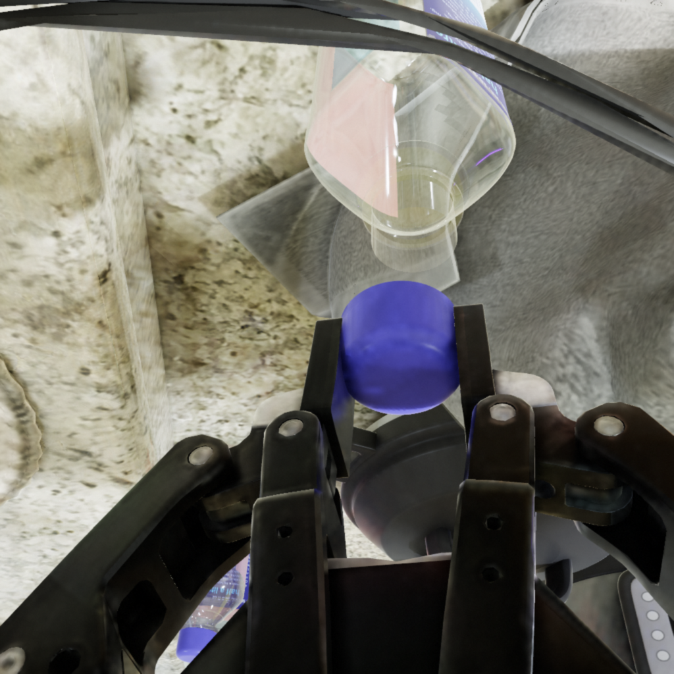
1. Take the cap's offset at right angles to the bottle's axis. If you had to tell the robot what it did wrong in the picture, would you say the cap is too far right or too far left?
I'd say it's too far left.
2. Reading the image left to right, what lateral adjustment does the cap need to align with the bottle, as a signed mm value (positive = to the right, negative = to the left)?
+5 mm
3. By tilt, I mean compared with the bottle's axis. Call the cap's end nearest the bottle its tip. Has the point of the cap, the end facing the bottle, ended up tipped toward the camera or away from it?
Away from it
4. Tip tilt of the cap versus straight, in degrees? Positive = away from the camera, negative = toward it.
+5°
